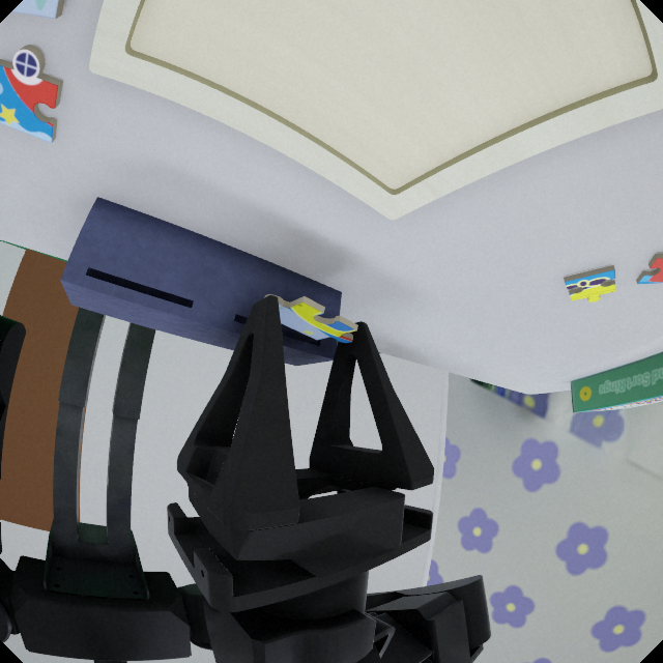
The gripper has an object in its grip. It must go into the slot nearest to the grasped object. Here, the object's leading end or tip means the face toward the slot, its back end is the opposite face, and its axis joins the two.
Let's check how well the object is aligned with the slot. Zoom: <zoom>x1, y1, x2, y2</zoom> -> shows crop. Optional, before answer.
<zoom>170, 220, 350, 400</zoom>
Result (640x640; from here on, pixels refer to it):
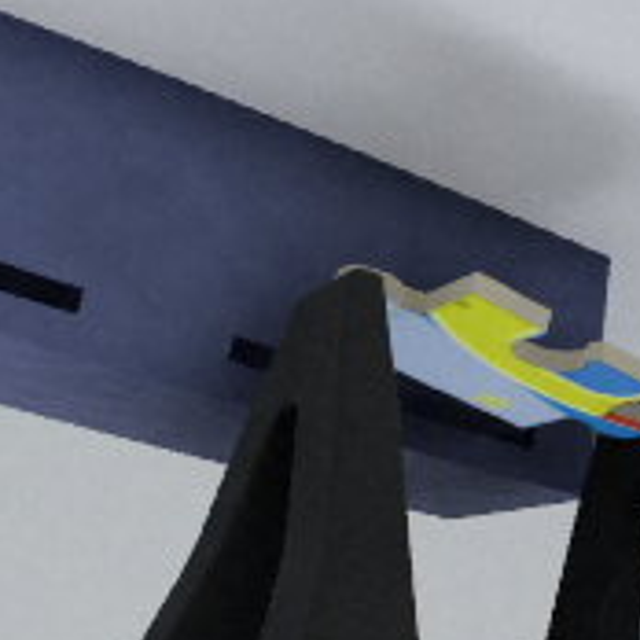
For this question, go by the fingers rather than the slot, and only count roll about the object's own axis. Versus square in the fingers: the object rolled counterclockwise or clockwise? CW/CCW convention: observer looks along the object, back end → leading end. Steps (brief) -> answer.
Across its leading end, its midline runs from (437, 389) to (442, 371)
Square in the fingers, that would run from (439, 389) to (440, 370)
So it's rolled about 11° clockwise
Answer: Clockwise
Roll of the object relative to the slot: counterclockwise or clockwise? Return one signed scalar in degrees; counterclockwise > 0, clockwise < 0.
-7
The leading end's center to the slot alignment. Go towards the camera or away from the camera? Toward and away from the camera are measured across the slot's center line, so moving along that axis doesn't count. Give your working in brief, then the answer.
Leading end at (439, 380), slot at (393, 396)
Gap along the axis ≈ 6.5 mm
Pushed straight in, it lands at (415, 388)
Its miss has a component of 23.3 px away from the camera
Scale that way ≈ 6.19 px/mm
Offset = 23.3 / 6.19 = 3.8 mm
Answer: Towards
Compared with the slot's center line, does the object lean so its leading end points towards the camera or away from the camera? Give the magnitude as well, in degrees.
0°
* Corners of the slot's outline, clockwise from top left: (233, 335), (535, 427), (533, 449), (228, 360)
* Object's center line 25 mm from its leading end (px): (557, 342)
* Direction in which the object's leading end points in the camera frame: [-0.64, 0.16, 0.75]
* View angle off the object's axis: 35°
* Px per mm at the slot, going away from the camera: 6.3
